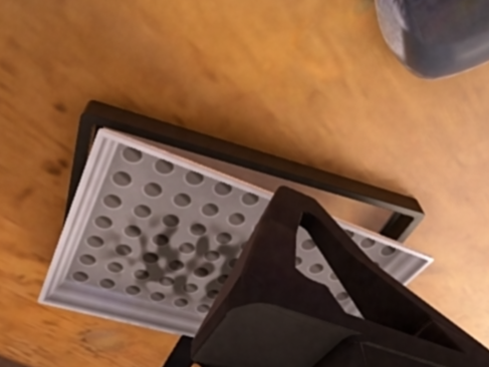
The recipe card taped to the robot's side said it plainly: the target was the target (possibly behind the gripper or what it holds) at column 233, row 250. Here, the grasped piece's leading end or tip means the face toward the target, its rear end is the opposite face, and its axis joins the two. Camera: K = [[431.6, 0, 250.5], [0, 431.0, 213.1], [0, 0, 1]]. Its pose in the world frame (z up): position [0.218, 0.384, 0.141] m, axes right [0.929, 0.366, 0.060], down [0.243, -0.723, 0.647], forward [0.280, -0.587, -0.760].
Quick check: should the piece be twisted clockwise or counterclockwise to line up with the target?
counterclockwise
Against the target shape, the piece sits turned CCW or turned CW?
CW
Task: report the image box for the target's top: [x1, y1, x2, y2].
[52, 109, 429, 335]
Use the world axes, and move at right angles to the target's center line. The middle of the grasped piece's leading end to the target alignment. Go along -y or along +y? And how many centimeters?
0.63 cm -y
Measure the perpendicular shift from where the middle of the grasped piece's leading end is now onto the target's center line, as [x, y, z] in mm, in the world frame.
[1.8, -6.3, 0.0]
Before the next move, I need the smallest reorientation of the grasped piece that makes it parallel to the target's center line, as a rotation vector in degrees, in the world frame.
[0, -1, 0]
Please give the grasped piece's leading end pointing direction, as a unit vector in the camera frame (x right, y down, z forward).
[-0.08, -0.65, 0.76]
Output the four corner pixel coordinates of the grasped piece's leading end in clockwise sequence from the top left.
(115, 128), (409, 244), (309, 341), (58, 277)
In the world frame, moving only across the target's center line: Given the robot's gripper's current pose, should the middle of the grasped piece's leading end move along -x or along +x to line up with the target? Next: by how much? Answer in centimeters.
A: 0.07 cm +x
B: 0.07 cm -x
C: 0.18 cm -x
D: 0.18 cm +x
D
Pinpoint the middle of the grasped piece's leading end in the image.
(235, 260)
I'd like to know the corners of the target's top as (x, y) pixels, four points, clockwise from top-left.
(79, 109), (429, 213), (326, 335), (52, 285)
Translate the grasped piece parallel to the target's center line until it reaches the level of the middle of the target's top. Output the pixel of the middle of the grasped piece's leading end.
(234, 239)
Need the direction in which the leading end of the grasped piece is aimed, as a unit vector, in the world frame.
[-0.02, -0.01, -1.00]
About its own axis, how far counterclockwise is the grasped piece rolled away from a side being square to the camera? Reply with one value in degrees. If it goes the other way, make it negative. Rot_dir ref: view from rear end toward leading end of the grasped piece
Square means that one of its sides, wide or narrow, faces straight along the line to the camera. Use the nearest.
-29.9
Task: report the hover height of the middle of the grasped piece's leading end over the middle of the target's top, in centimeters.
1.20
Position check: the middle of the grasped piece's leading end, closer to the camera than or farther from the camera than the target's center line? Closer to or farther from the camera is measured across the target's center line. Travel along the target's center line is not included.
closer
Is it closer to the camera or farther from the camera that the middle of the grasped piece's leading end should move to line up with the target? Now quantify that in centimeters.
0.65 cm farther
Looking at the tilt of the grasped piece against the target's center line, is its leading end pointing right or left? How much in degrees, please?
1.0° left
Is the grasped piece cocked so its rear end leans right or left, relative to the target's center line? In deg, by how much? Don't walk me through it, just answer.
1.0° right
